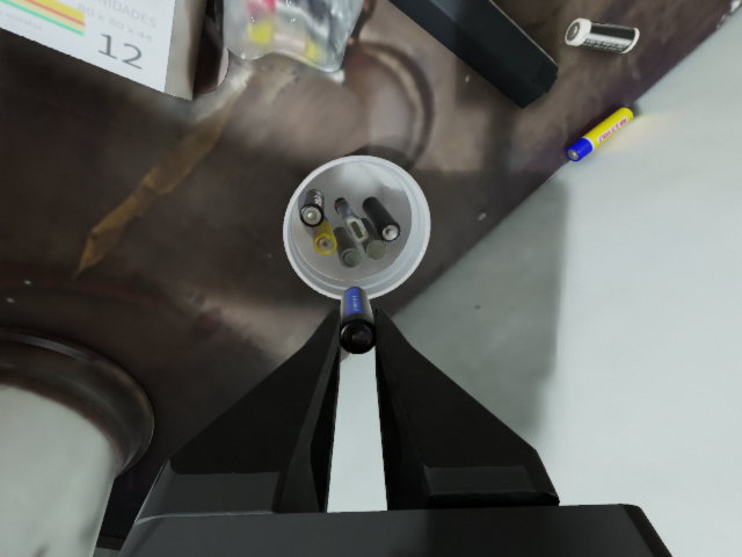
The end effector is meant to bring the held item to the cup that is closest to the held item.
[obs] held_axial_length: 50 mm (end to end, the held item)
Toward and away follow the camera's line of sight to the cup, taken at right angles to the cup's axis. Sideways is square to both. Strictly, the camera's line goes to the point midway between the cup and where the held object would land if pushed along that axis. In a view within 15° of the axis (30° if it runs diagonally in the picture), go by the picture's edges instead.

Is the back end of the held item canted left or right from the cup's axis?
Left

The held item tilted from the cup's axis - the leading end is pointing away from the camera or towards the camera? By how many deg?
16° away

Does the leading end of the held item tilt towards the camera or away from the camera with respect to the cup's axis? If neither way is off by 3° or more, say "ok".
Away

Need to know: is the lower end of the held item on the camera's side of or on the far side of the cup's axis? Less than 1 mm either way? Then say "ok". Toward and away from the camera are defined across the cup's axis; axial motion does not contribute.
Far side
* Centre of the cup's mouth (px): (360, 235)
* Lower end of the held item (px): (354, 299)
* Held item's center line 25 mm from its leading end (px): (356, 315)
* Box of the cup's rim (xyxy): [288, 160, 426, 297]
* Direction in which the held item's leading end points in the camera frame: [-0.08, -0.22, 0.97]
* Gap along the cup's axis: 21 mm
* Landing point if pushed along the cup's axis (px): (348, 281)
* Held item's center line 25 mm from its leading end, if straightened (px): (364, 326)
